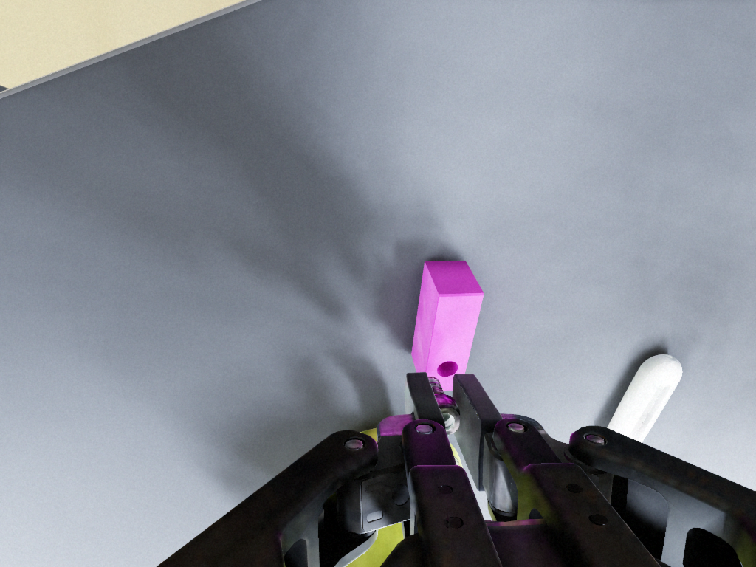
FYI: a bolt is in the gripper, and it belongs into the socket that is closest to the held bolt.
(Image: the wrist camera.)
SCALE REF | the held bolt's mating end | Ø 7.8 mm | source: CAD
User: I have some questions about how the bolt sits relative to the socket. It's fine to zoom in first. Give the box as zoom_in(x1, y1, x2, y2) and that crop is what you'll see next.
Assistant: zoom_in(380, 320, 480, 420)
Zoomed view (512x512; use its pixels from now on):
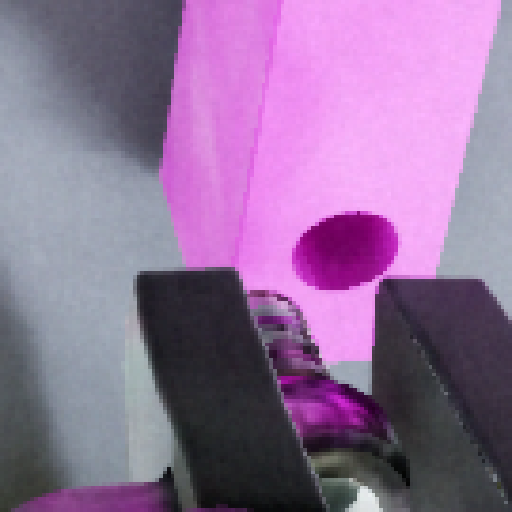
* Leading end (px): (256, 335)
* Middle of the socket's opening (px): (345, 251)
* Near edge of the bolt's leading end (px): (240, 292)
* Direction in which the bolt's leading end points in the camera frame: [-0.09, -0.30, 0.95]
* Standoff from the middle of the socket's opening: 5.1 mm
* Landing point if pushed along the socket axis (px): (241, 286)
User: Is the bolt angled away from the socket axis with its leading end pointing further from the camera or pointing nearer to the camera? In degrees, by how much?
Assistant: 17.1 degrees further
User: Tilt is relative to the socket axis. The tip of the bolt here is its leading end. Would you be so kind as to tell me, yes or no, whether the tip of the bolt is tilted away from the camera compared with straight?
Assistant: Yes
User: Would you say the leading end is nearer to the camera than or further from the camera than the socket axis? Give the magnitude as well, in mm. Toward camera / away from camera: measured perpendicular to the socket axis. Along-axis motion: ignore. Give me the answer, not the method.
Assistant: 0.2 mm further
